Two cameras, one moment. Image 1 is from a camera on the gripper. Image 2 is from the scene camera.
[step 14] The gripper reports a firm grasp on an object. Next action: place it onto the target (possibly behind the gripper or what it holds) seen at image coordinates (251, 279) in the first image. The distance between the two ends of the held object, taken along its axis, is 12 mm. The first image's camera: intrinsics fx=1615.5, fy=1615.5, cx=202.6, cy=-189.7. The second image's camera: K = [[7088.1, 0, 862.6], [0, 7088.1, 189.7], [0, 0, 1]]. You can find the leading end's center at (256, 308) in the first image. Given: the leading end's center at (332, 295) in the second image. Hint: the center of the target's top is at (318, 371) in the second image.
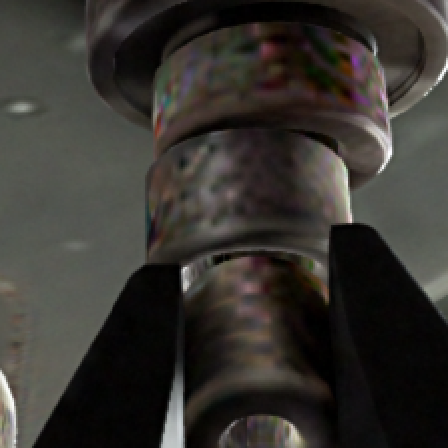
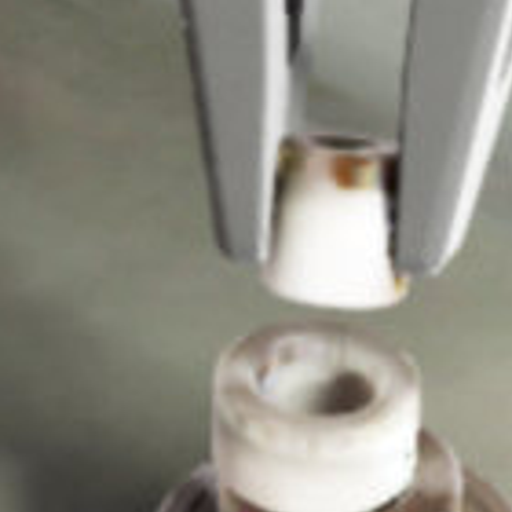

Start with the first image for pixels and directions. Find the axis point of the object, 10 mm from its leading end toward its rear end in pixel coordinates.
(262, 418)

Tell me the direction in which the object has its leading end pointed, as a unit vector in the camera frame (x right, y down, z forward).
[-0.01, -0.45, 0.89]

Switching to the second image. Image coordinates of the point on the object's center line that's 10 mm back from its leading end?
(345, 169)

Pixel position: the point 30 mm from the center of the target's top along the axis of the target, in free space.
(335, 51)

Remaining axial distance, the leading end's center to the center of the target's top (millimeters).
4 mm

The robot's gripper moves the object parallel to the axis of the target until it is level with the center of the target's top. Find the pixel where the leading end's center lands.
(330, 337)

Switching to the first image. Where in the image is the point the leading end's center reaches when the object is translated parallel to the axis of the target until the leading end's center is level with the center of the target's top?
(253, 255)

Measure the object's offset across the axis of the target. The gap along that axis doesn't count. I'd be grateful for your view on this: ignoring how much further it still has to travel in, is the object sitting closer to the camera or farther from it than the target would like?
closer

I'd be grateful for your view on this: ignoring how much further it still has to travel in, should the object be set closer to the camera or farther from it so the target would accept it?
farther

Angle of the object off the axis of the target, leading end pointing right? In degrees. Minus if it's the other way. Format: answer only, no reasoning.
0

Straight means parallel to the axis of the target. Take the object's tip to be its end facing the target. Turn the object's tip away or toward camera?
toward
